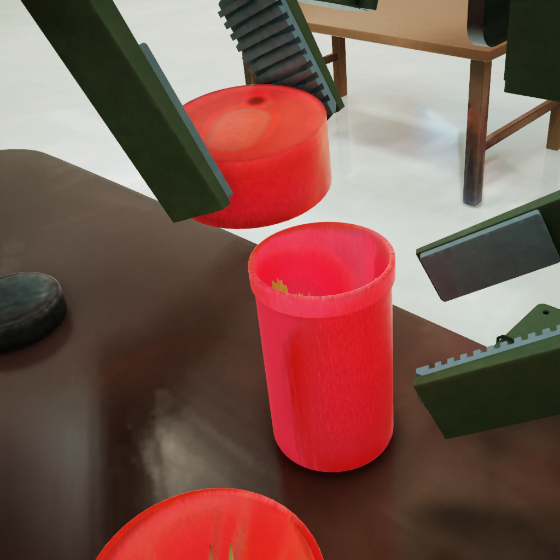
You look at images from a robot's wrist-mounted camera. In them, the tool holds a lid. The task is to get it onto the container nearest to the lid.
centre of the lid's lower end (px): (252, 182)
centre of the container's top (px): (320, 256)
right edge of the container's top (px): (394, 249)
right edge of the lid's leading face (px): (331, 173)
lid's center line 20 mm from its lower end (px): (244, 126)
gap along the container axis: 0.022 m
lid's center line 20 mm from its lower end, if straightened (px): (245, 123)
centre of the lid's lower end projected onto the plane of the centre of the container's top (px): (260, 241)
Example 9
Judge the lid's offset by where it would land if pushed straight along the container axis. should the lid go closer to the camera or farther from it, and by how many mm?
closer to the camera, 14 mm
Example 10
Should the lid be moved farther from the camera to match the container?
No
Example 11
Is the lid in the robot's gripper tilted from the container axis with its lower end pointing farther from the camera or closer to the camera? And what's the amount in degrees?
farther, 7 degrees
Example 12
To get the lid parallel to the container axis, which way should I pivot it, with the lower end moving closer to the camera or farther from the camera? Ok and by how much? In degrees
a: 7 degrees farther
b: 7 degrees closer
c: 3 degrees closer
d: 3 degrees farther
b
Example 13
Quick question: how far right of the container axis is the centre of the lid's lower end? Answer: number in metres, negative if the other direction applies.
-0.020
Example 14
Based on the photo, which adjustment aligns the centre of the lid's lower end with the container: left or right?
right
